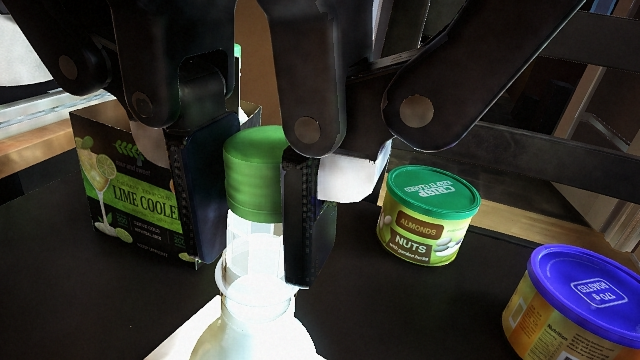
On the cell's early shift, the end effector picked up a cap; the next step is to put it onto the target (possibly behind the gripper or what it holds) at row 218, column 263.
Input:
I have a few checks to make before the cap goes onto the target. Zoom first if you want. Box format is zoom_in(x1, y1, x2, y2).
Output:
zoom_in(180, 110, 340, 270)
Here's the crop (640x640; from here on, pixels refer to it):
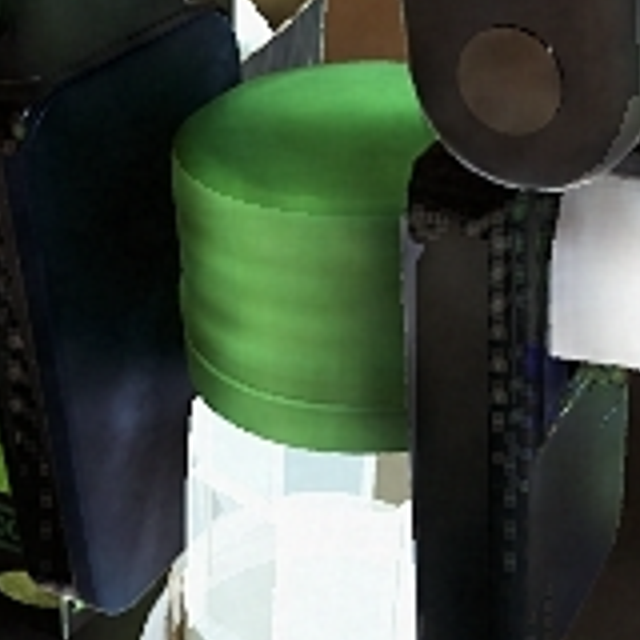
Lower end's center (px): (375, 349)
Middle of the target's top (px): (335, 434)
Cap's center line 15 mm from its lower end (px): (368, 155)
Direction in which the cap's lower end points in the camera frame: [-0.03, 0.88, 0.48]
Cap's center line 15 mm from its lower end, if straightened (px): (390, 158)
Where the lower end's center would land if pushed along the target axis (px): (372, 393)
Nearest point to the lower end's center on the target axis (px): (338, 388)

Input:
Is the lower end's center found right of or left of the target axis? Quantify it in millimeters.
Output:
Right, 2.4 mm

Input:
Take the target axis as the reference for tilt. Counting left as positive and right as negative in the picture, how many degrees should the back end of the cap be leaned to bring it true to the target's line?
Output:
-6°

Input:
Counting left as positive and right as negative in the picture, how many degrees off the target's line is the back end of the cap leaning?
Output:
6°

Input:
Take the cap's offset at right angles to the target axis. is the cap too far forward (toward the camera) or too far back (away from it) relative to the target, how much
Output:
too far back, 5.2 mm

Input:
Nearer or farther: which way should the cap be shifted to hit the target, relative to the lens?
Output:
Nearer
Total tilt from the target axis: 6°
